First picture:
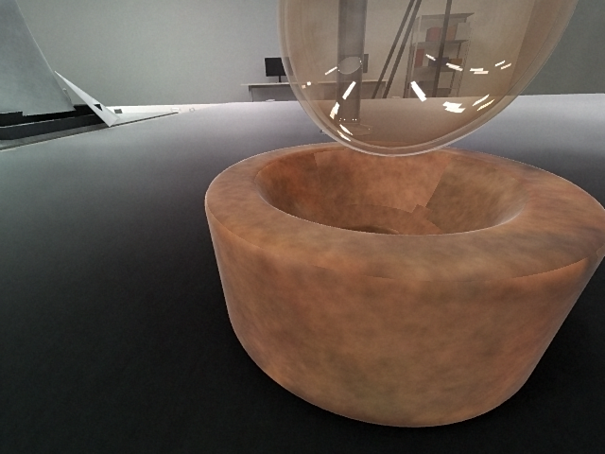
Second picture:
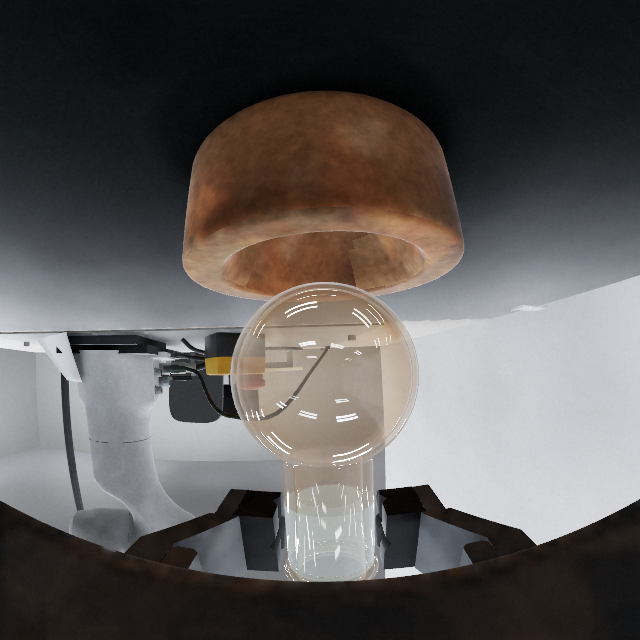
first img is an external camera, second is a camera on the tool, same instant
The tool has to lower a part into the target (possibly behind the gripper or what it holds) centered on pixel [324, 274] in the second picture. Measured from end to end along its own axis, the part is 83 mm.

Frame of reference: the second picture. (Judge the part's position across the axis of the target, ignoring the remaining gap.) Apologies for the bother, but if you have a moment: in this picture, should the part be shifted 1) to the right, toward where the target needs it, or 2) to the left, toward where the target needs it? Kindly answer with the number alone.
1

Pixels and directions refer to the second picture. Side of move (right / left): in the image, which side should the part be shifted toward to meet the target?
Right

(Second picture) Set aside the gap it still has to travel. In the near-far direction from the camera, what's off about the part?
It's too near the camera.

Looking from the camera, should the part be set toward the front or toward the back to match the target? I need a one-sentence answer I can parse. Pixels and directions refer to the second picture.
It should be set toward the back.

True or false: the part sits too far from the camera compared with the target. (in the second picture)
False
